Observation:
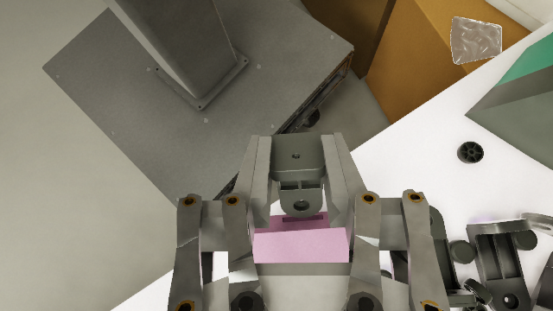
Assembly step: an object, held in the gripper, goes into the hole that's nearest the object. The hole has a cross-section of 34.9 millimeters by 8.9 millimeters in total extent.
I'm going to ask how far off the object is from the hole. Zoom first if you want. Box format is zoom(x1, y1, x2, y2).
zoom(200, 80, 360, 240)
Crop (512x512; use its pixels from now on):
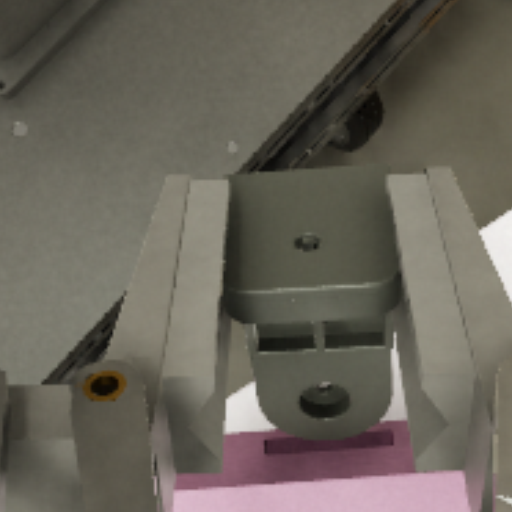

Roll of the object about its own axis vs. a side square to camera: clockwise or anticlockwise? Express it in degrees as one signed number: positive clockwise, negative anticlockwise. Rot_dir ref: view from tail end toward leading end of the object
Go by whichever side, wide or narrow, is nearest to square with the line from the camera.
2

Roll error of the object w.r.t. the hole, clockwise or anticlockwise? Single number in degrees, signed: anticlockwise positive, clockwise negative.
-2

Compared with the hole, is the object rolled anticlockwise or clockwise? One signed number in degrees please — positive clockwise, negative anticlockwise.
2

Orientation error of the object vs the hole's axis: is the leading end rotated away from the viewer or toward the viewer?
Away

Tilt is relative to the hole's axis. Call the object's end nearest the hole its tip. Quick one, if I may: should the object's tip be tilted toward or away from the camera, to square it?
Toward
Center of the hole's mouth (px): [328, 442]
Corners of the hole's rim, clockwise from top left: [263, 439], [391, 429], [395, 445], [262, 455]
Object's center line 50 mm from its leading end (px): [316, 292]
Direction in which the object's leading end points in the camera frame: [0.11, 0.77, 0.63]
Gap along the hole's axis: 3 mm
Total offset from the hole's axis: 0 mm
